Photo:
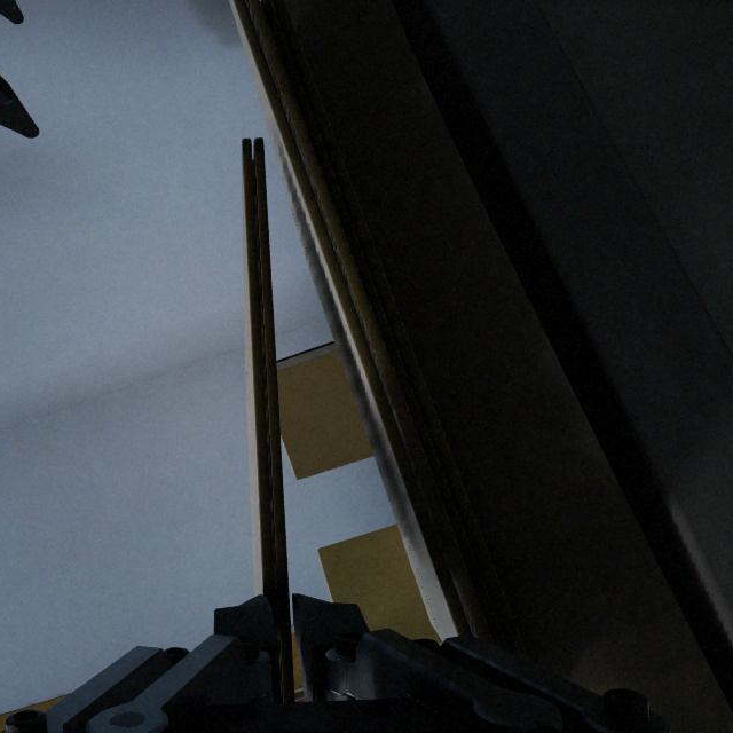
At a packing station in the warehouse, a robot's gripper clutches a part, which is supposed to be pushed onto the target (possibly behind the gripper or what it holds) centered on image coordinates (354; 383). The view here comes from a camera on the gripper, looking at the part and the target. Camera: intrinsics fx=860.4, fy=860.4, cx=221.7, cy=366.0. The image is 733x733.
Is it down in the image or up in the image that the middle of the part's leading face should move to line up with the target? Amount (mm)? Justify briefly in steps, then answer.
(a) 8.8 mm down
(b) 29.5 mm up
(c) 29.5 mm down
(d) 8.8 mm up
Leading end at (271, 491), target at (354, 383)
Gap along the axis ≈ 43.0 mm
Pushed straight on, it lands at (380, 456)
Its miss has a component of 77.3 px down in the image
Scale that way ≈ 2.62 px/mm
Offset = 77.3 / 2.62 = 29.5 mm
Final answer: b

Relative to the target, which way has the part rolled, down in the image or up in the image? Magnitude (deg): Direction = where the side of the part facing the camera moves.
2 degrees up

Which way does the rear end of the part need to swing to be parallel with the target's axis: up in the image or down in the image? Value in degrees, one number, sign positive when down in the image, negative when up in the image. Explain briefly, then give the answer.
Leading end at (271, 491)
10 mm back along its center line: (245, 492)
If it were straight, that would be at (246, 499)
The difference has a component of 7.2 px up in the image
At about 2.65 px/mm, that's 7.2 / 2.65 = 2.7 mm
Its rear end leans asin(2.7 / 10) = 16° that way, so its leading end points down in the image
Final answer: 16

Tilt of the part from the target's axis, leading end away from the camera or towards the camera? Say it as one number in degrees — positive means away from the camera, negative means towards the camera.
8

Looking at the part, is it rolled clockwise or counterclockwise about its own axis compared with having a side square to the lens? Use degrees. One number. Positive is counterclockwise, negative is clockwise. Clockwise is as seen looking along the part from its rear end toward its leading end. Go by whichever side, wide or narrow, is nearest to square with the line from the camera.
8

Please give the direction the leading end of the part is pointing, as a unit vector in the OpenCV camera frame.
[1.00, -0.04, -0.01]

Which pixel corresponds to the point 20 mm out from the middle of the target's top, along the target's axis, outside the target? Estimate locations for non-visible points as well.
(305, 399)

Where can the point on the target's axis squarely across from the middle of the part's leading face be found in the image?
(251, 417)
